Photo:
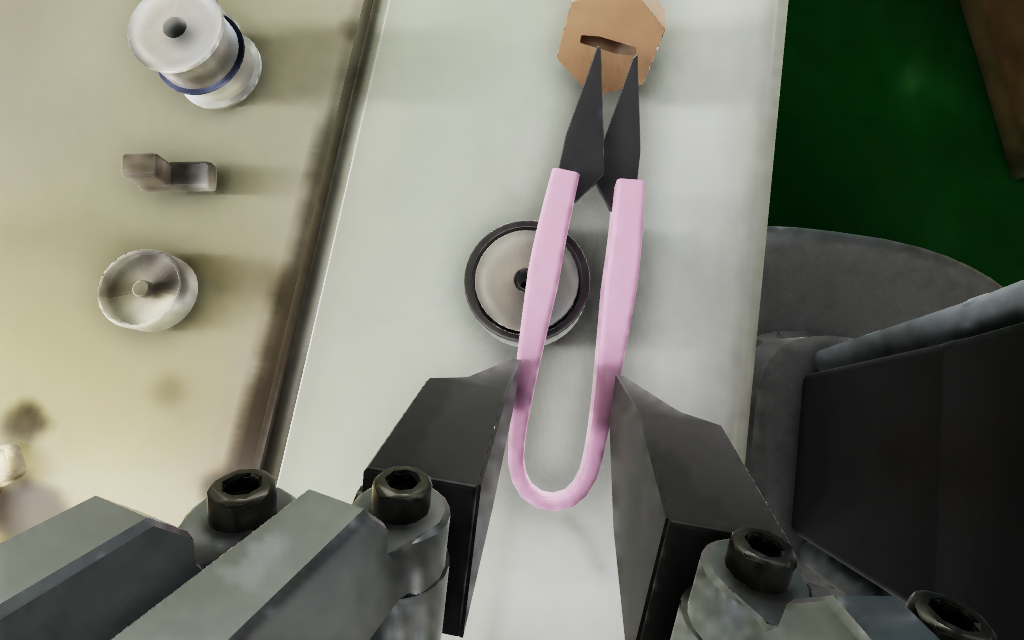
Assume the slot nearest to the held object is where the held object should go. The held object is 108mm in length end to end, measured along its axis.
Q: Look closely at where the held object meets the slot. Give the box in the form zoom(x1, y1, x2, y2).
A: zoom(430, 0, 740, 310)
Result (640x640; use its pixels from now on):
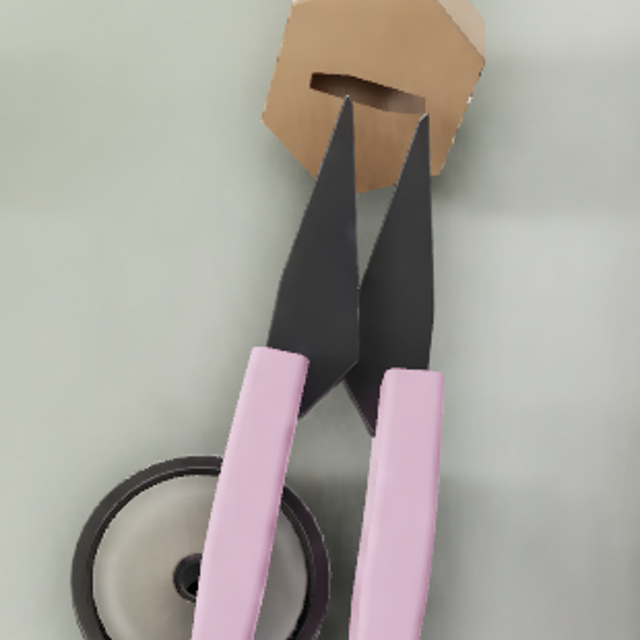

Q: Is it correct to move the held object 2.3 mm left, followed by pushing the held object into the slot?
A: Not yet. Tilt the held object's rear end 31.4 degrees towards the camera, pivoting on its leading end. Then make that move, and push it straight in.

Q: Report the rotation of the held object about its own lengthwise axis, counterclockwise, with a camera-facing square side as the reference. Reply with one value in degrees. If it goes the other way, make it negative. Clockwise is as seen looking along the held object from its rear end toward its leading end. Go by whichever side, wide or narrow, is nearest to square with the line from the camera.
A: -11.5

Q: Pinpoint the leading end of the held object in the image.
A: [386, 106]

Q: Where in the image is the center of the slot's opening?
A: [368, 93]

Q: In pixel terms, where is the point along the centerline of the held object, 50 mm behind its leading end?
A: [322, 506]

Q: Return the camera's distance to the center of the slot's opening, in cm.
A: 14.8 cm

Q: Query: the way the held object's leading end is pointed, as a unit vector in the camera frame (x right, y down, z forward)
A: [0.18, -0.97, 0.17]

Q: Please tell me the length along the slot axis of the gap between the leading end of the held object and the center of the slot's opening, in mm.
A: 3.2 mm

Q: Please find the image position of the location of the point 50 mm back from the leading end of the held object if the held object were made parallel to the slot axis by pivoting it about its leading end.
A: [358, 332]

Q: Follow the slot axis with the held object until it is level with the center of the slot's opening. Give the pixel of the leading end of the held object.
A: [388, 96]

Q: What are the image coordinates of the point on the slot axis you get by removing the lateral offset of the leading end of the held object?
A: [367, 104]
